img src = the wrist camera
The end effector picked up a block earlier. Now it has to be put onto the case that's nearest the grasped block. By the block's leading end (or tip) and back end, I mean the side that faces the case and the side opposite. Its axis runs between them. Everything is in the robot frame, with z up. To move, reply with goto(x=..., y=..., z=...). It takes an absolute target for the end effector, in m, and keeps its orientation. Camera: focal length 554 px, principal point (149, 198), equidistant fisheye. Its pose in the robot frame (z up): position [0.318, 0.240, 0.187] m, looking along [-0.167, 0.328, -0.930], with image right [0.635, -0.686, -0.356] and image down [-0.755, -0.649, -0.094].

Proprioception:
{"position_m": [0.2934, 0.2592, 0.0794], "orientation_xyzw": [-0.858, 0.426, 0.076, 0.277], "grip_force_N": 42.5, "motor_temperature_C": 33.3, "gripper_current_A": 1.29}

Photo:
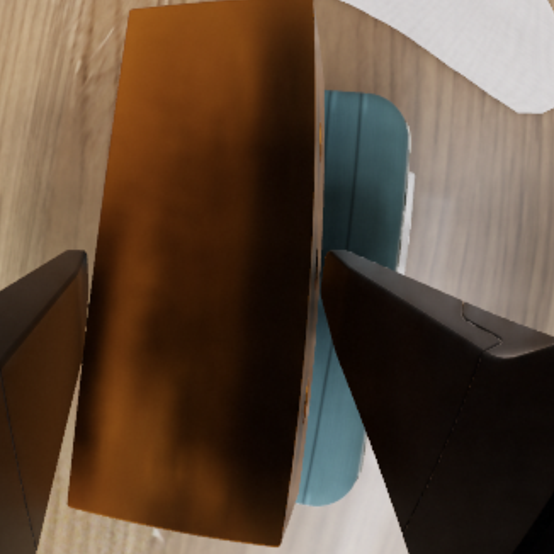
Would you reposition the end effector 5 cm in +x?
goto(x=0.3434, y=0.2592, z=0.0794)
